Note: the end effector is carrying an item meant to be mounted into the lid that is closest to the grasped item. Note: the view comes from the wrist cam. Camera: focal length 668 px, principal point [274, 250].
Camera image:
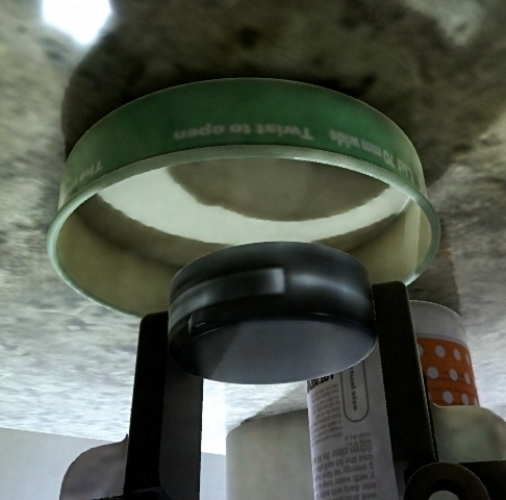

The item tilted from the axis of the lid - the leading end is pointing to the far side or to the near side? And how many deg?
1.3° to the far side
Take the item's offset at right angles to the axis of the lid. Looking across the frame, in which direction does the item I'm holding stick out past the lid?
To the right.
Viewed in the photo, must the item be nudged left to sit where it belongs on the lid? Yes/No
Yes
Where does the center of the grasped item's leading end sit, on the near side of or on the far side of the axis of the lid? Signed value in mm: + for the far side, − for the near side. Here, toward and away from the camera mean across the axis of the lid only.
+7
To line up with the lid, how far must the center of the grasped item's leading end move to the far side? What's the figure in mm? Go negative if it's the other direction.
-7
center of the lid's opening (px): [246, 263]
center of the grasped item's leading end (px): [269, 288]
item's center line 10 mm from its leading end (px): [272, 335]
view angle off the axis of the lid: 64.2°
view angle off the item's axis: 65.1°
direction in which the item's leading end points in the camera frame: [-0.06, -0.88, 0.47]
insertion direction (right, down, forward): [-0.05, -0.89, 0.45]
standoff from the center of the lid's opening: 2 mm
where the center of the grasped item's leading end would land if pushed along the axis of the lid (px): [269, 278]
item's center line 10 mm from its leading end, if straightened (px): [271, 335]
